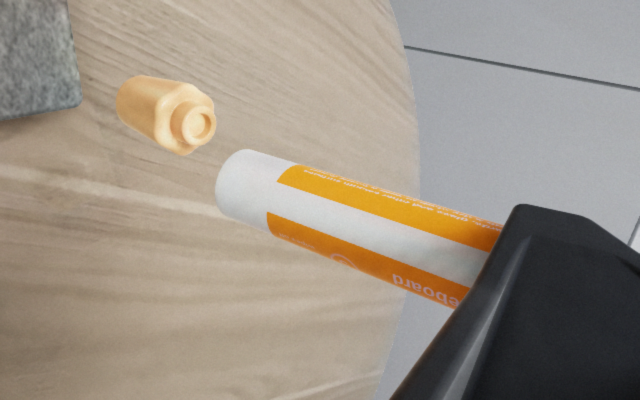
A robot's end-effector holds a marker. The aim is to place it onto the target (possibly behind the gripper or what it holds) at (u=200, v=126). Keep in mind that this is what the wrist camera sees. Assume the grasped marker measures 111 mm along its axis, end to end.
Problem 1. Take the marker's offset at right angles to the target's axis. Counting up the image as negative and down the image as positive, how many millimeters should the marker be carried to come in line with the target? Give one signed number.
-9 mm
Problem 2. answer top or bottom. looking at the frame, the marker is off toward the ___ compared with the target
bottom
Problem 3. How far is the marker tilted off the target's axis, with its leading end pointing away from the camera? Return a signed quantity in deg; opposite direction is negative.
-3.8
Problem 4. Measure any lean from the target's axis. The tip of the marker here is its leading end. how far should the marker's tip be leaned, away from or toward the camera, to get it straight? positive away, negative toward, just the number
+3.8°
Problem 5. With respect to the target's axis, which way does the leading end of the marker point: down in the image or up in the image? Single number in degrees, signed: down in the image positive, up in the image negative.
4.3
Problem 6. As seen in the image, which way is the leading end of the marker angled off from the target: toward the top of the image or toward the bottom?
bottom
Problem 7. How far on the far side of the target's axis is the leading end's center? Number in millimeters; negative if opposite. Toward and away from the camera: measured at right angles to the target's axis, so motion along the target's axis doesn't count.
4
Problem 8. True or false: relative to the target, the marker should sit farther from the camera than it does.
False
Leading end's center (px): [240, 183]
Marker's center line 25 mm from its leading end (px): [322, 212]
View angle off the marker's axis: 49.4 degrees
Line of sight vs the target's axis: 39.3 degrees
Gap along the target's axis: 17 mm
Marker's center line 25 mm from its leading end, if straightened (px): [315, 219]
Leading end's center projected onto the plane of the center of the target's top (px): [198, 163]
